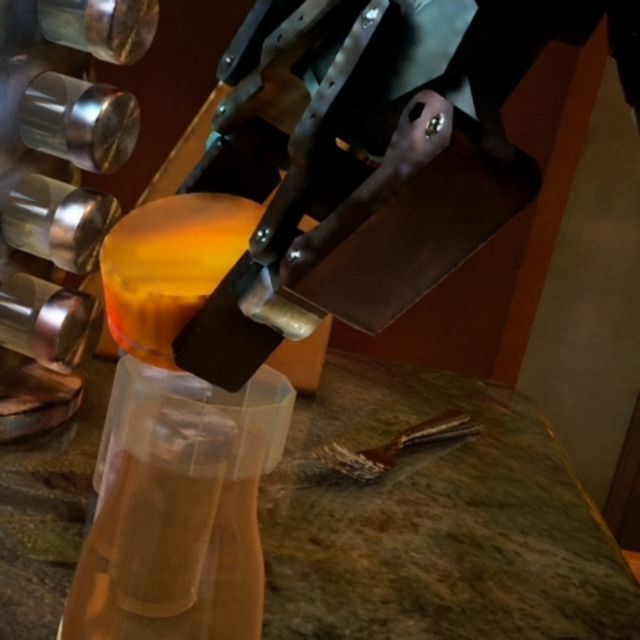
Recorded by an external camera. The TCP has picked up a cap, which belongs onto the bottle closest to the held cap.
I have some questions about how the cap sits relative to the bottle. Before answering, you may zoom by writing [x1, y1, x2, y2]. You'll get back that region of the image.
[30, 140, 360, 470]
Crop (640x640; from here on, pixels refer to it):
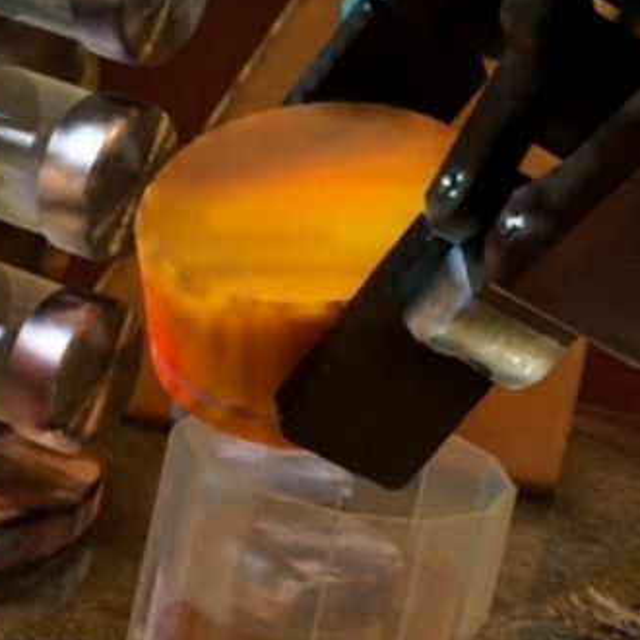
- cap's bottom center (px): (336, 337)
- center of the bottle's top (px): (349, 455)
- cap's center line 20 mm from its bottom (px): (323, 220)
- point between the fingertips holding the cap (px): (292, 346)
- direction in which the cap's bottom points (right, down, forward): [0.03, 0.81, 0.59]
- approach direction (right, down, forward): [-0.22, 0.94, 0.28]
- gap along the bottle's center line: 13.3 mm
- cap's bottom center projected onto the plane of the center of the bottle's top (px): (318, 423)
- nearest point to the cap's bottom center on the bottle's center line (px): (368, 366)

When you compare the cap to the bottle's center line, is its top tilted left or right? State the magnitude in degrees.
left, 14°

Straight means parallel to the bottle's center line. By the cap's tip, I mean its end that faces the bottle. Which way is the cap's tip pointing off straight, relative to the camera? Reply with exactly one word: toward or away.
away

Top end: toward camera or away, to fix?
away

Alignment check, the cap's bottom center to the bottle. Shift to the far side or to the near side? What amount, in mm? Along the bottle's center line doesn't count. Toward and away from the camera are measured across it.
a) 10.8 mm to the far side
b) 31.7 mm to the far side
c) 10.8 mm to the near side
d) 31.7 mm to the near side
c

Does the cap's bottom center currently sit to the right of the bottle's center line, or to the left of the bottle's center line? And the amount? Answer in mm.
left, 5.3 mm
